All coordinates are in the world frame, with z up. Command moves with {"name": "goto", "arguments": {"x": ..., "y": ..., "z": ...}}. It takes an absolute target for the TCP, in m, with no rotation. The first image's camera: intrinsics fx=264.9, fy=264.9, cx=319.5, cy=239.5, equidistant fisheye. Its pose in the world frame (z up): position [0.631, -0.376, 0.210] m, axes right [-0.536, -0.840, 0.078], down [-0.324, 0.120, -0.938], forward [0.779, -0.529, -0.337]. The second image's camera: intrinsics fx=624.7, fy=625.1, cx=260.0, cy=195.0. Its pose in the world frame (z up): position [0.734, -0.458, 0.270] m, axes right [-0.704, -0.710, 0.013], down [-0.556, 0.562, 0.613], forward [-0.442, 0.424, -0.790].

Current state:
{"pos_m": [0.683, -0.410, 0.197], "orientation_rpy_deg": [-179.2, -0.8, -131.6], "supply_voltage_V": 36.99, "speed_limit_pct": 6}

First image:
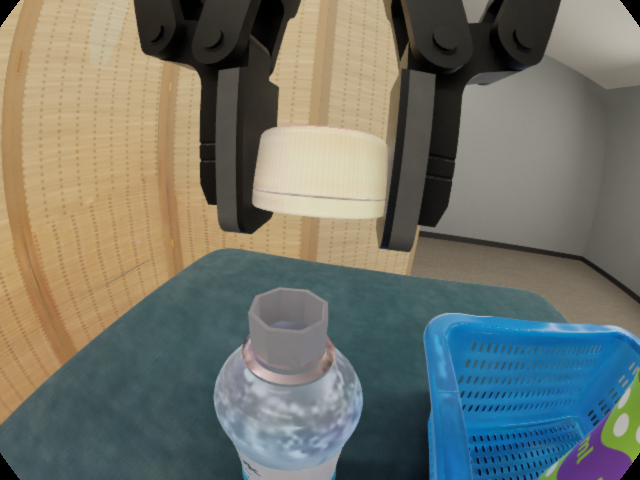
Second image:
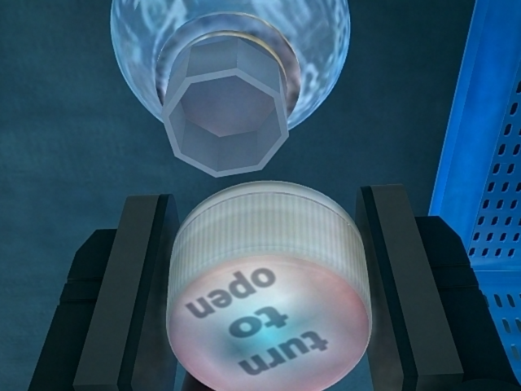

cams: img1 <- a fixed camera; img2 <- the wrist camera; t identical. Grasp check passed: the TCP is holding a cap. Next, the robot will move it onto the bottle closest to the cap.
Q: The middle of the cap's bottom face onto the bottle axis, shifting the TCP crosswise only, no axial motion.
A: {"name": "goto", "arguments": {"x": 0.692, "y": -0.408, "z": 0.197}}

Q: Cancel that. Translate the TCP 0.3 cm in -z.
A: {"name": "goto", "arguments": {"x": 0.683, "y": -0.410, "z": 0.194}}

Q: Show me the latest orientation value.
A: [-179.2, -0.8, -131.6]
